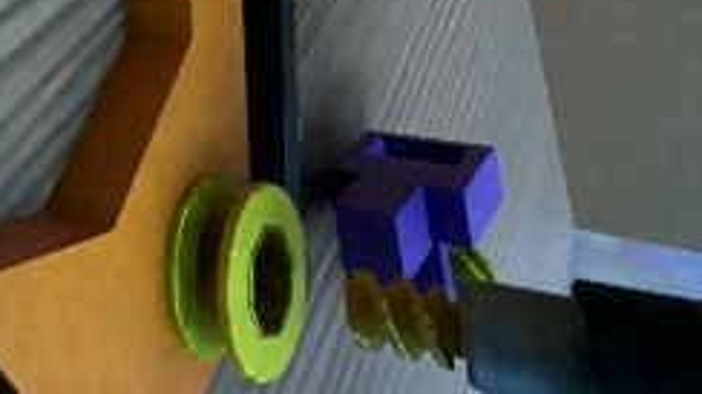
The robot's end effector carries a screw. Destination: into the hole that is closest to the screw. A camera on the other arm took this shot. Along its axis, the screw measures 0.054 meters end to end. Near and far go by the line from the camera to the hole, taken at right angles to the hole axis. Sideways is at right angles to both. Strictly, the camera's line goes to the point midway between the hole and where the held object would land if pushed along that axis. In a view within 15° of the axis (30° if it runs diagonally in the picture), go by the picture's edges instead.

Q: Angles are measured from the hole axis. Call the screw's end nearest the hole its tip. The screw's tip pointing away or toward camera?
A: toward
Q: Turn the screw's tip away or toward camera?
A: away
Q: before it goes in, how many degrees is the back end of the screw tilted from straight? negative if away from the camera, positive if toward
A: -11°
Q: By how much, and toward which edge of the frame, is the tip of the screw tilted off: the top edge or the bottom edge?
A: 5° toward the bottom edge
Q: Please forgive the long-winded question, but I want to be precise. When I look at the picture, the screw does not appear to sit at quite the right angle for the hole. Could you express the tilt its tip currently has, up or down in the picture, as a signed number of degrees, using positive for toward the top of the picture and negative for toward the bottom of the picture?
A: -5°
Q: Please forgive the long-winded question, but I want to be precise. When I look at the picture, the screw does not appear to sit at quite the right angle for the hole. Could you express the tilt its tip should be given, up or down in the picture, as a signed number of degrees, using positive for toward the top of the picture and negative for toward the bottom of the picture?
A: +5°
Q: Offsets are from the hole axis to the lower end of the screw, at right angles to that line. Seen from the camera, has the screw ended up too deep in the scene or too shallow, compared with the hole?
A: Too shallow
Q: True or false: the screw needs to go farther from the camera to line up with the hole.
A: True
